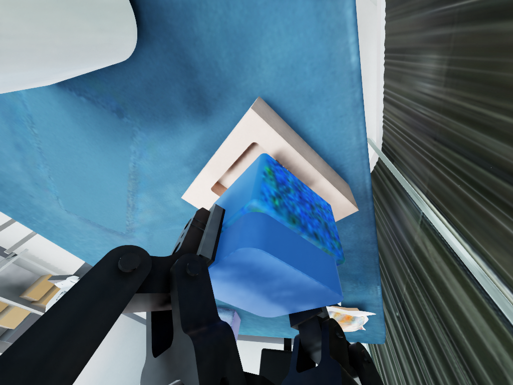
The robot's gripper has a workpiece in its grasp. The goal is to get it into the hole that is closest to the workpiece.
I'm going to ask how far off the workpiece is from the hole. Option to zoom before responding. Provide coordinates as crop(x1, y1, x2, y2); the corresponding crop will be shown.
crop(110, 60, 410, 360)
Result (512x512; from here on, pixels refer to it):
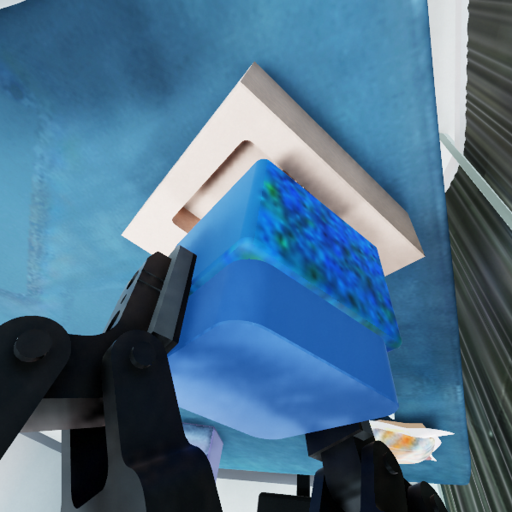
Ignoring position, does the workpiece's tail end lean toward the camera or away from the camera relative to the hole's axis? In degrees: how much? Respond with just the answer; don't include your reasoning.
1 deg away
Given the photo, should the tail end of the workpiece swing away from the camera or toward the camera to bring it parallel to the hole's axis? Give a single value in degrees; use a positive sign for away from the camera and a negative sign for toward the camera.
-1
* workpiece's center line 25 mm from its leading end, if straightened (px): (264, 294)
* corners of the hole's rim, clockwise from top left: (246, 136), (348, 226), (260, 283), (169, 221)
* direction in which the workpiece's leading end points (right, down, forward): [0.12, -0.65, 0.75]
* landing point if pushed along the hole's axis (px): (275, 218)
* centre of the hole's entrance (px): (254, 223)
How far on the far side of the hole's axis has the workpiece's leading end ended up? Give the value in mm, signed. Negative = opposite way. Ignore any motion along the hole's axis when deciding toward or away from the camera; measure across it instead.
-6.2
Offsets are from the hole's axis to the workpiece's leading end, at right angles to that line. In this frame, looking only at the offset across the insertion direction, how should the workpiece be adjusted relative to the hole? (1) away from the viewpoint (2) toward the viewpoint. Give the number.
1
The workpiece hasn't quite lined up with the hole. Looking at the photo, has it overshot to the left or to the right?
It has overshot to the right.
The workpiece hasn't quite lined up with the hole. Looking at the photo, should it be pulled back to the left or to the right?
It should be pulled back to the left.
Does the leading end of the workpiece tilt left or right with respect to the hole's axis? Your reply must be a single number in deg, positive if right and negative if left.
-2
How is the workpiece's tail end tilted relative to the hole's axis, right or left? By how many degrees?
2 deg right
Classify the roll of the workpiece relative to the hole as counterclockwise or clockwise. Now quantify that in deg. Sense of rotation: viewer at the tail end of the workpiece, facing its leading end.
1 deg counterclockwise
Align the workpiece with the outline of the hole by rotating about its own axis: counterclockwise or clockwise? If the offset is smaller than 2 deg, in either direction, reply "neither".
neither
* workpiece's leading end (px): (271, 249)
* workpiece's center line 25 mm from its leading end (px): (266, 295)
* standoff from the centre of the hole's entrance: 22.6 mm
